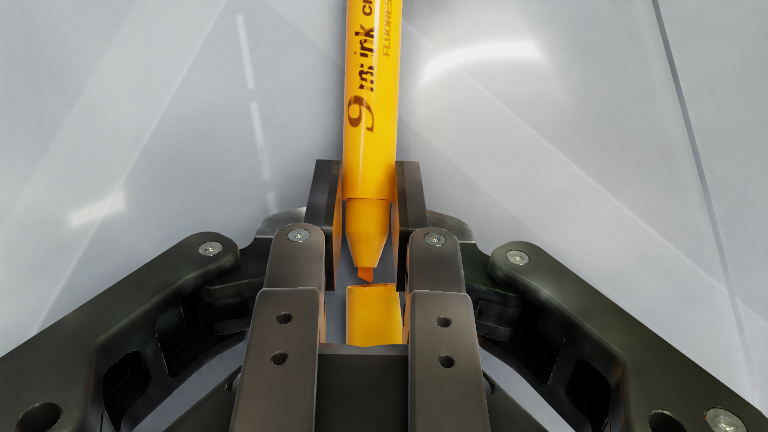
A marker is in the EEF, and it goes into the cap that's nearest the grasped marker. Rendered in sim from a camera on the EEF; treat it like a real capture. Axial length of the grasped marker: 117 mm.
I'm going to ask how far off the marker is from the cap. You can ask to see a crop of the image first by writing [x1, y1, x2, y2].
[300, 190, 430, 320]
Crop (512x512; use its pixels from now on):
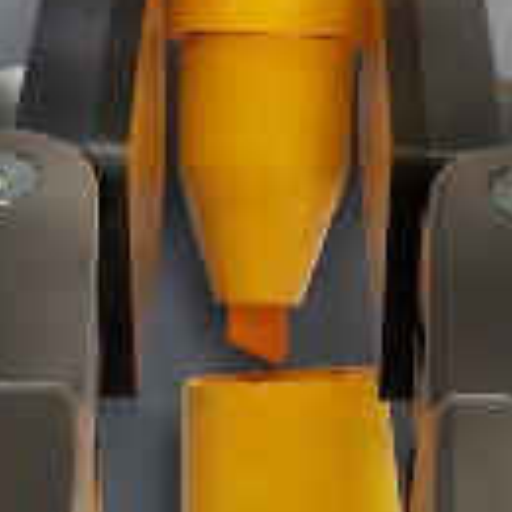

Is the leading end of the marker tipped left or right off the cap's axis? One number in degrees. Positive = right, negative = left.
-5

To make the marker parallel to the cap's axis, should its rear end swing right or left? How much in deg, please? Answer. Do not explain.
left, 5°

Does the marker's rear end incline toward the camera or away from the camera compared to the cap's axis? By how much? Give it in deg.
toward, 2°

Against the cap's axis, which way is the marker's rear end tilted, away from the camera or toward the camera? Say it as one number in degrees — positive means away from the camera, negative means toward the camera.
-2

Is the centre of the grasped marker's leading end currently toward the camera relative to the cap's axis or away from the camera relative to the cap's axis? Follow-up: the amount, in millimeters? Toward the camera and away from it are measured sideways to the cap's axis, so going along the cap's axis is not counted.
Unclear from this view: somewhere between 6.0 mm toward and 15.0 mm away. I'd look again from closer, or from another side.
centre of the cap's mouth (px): (284, 375)
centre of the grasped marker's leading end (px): (263, 365)
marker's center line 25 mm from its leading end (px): (273, 55)
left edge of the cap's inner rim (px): (197, 380)
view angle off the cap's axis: 86°

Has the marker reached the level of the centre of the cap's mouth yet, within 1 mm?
yes
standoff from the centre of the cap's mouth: 0.7 mm
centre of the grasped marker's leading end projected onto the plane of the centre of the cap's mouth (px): (263, 374)
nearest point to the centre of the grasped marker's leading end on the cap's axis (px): (283, 366)
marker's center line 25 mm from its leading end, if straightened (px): (246, 56)
